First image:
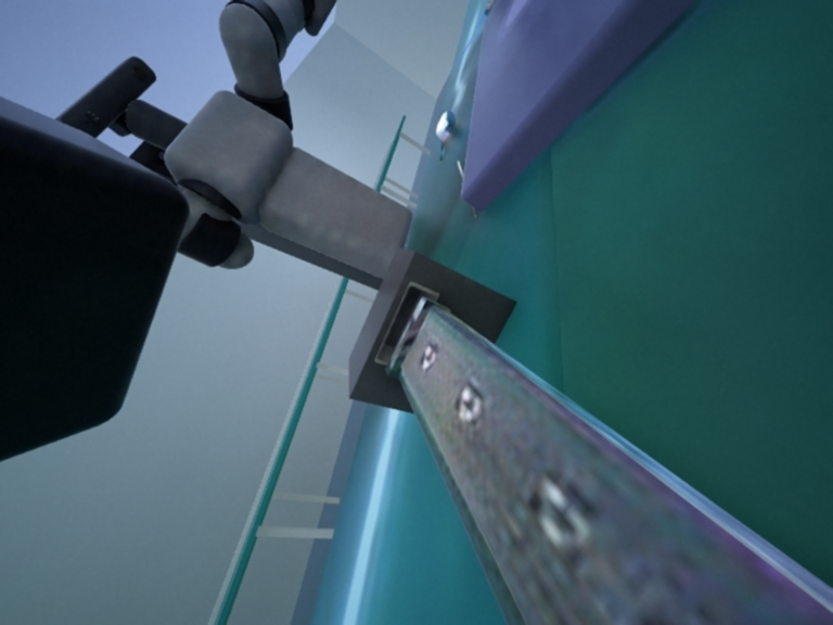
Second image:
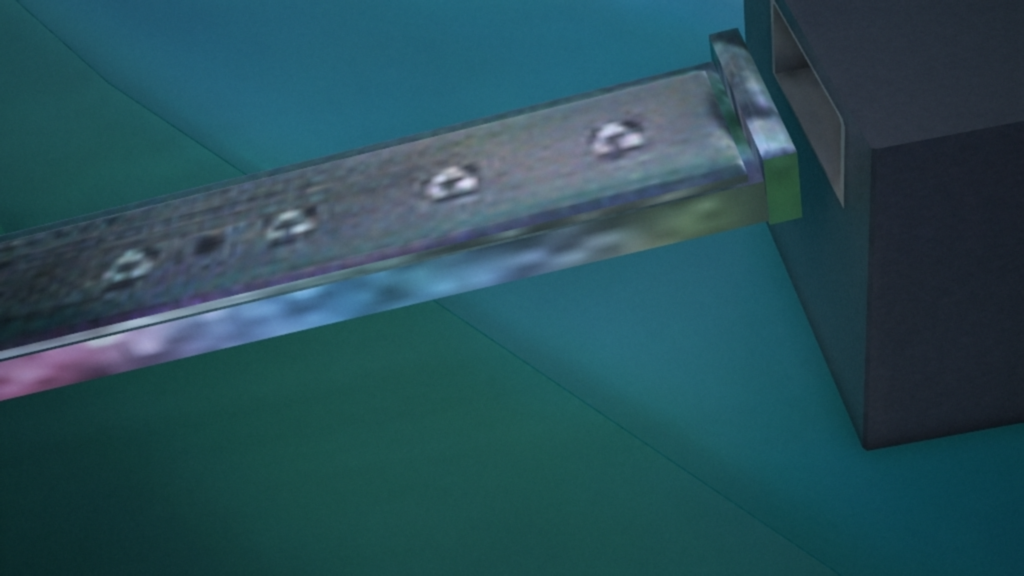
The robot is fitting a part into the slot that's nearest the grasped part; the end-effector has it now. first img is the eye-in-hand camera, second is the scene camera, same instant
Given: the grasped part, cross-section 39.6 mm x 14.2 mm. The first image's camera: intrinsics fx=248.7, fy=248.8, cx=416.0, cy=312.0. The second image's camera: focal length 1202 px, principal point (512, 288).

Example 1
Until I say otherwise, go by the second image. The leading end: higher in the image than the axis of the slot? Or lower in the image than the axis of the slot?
Lower
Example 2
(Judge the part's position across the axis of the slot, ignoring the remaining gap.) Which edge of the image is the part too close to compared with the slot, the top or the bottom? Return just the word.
bottom
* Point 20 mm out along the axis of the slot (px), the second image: (688, 117)
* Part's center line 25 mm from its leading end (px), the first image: (434, 363)
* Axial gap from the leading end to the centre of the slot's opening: 5.9 mm
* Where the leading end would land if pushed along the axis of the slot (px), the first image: (412, 333)
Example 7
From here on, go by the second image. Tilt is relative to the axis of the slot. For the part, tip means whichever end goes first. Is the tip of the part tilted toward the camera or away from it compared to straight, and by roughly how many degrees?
Toward the camera, 2°
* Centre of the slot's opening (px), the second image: (804, 94)
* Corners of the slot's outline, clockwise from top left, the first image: (410, 284), (436, 296), (403, 367), (376, 359)
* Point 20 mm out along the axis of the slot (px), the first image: (416, 344)
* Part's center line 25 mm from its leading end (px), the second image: (627, 150)
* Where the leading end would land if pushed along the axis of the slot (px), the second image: (802, 109)
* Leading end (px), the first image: (415, 338)
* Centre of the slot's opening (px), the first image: (406, 327)
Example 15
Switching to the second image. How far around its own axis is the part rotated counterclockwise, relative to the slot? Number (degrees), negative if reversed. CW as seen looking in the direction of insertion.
-2
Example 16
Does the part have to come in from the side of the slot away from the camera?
Yes
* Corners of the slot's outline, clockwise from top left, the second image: (772, 1), (841, 120), (840, 198), (775, 74)
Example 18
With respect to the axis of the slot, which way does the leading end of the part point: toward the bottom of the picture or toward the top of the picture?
Up
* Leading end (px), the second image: (768, 116)
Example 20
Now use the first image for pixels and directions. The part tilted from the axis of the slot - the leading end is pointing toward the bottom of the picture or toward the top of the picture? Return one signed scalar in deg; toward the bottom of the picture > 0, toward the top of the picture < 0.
-2
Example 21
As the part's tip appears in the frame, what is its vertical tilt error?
Tip tilted up
